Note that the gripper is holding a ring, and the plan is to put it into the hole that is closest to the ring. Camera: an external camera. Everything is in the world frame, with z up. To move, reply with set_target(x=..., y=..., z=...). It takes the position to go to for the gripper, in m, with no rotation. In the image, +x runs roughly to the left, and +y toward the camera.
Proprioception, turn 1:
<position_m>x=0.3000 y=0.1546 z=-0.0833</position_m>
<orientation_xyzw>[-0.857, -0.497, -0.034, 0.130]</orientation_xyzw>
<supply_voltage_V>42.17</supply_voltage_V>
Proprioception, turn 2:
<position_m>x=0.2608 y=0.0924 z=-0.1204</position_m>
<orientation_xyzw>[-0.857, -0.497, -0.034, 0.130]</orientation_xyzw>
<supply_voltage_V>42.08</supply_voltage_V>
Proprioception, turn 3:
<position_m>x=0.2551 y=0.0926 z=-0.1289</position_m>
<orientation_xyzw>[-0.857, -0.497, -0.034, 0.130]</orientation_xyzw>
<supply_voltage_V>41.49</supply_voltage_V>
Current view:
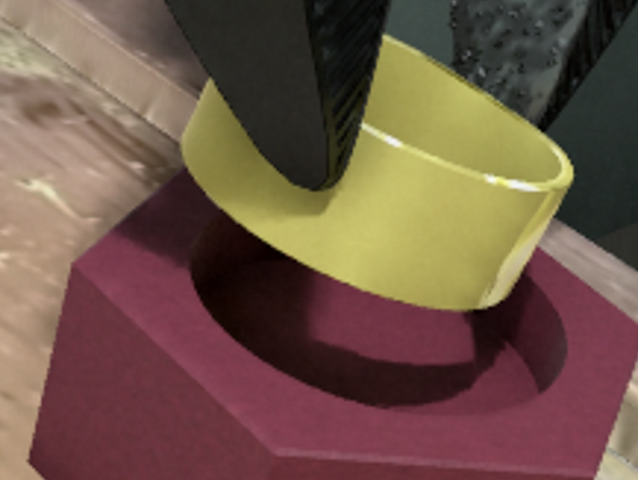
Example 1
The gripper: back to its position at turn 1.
set_target(x=0.3000, y=0.1546, z=-0.0833)
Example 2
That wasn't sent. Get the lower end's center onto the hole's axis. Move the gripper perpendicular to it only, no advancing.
set_target(x=0.2469, y=0.0957, z=-0.1289)
